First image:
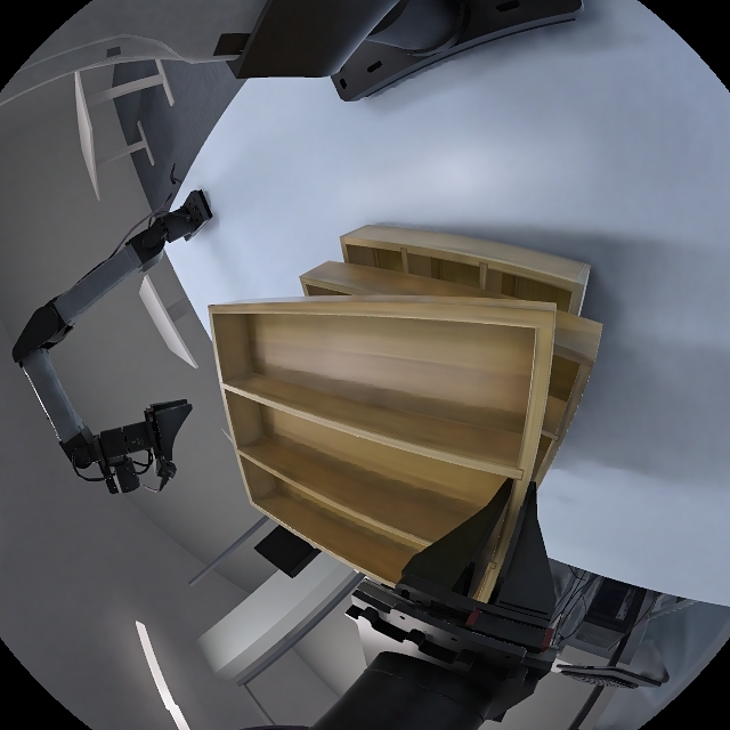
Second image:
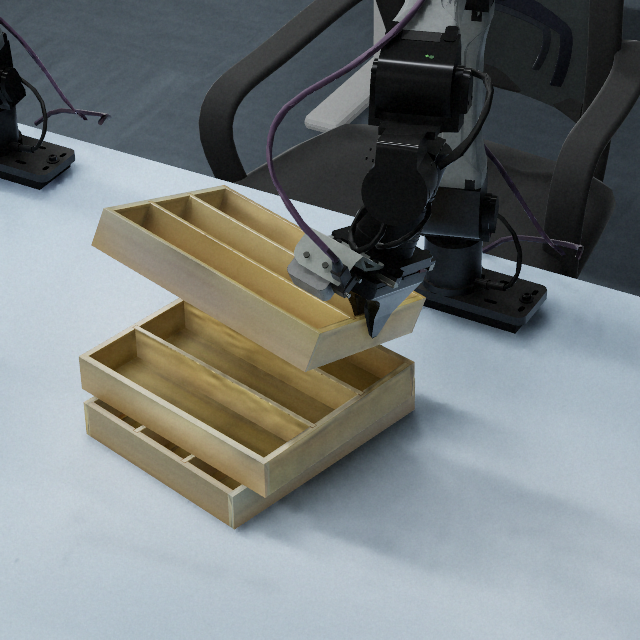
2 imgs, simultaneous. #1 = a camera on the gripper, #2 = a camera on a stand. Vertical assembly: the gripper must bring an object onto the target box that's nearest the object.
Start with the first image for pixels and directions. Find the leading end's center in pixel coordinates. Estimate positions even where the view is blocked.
(359, 438)

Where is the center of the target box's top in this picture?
(418, 406)

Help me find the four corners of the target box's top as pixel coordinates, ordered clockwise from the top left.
(298, 275), (596, 358), (520, 519), (344, 422)

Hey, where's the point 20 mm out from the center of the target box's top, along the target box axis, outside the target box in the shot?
(405, 420)

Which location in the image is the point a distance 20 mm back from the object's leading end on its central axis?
(342, 450)

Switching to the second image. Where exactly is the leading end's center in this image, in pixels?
(255, 290)

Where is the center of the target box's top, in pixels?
(246, 359)

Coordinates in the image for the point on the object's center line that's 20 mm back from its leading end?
(261, 271)

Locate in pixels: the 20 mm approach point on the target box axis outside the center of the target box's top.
(245, 342)

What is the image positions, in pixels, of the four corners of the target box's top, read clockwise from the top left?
(77, 356), (230, 267), (415, 361), (264, 464)

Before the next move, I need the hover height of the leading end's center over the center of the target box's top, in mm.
67.0

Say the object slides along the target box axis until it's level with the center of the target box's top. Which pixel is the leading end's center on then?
(257, 346)

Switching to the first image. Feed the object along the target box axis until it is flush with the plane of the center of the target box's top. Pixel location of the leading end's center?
(411, 385)

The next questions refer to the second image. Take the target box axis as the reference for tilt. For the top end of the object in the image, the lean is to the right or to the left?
right

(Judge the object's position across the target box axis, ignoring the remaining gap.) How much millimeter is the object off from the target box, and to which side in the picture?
11.5 mm to the right

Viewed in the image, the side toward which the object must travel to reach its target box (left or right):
Left

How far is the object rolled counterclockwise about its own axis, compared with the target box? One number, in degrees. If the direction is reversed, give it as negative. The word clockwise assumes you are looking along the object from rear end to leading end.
9

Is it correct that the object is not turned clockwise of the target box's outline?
Yes

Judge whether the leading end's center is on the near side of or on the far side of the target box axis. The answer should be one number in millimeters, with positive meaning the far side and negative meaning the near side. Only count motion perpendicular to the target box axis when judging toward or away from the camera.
20.0

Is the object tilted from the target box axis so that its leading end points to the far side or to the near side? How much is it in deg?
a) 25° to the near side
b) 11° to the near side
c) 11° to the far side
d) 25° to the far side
b

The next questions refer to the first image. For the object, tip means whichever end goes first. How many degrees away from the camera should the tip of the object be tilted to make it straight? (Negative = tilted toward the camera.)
-23°

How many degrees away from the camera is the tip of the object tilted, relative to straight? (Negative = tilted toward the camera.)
23°

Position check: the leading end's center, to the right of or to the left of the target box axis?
left

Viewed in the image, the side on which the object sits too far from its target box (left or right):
Left
